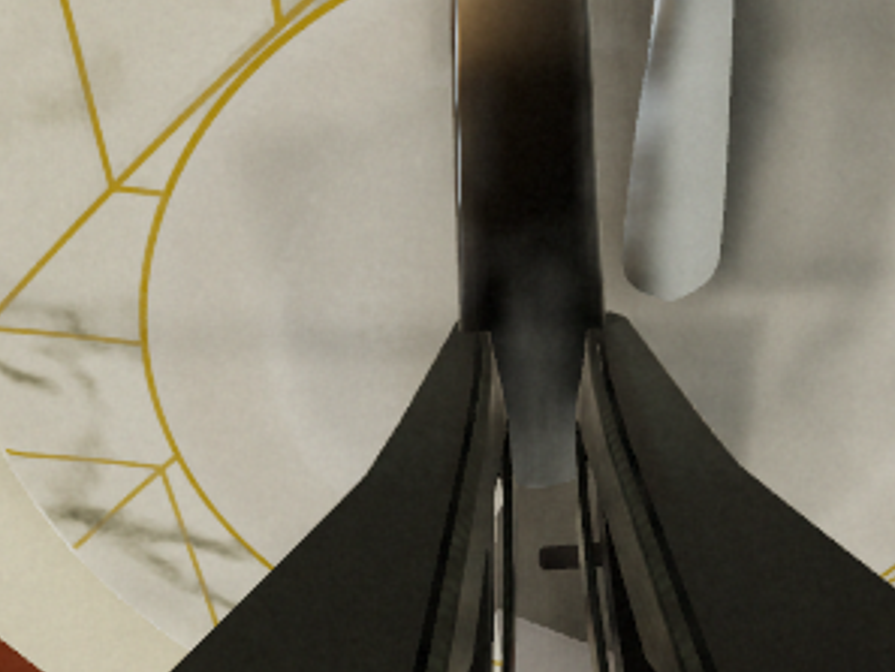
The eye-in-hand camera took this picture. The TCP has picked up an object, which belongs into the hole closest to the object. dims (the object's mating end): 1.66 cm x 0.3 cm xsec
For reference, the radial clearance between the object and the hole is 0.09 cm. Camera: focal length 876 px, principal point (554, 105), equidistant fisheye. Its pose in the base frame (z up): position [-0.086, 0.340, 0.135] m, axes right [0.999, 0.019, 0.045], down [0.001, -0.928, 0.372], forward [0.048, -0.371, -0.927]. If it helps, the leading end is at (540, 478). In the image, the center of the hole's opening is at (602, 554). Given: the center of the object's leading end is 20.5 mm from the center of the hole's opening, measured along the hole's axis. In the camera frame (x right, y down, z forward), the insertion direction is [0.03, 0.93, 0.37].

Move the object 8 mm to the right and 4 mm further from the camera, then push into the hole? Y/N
No. Swing the object's rear end 3 degrees further from the camera, pivoting on its leading end. Then make that move, and guide it straight in.

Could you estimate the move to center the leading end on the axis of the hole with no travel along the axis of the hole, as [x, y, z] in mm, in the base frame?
[8.1, 0.4, -3.2]

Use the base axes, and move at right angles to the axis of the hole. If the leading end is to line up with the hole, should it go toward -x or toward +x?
+x

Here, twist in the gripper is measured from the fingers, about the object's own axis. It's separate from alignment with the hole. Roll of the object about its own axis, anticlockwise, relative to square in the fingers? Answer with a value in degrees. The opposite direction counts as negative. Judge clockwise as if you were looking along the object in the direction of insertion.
-1

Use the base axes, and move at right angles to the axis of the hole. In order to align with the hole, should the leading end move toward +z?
No

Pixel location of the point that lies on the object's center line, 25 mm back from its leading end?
(532, 327)

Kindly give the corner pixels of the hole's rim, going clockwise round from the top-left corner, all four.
(538, 546), (663, 536), (668, 561), (539, 571)

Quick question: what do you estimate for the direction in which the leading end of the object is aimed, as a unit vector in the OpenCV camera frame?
[0.03, 0.91, 0.42]

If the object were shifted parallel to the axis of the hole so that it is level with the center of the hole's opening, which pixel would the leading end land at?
(546, 574)

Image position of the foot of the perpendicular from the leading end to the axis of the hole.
(602, 457)
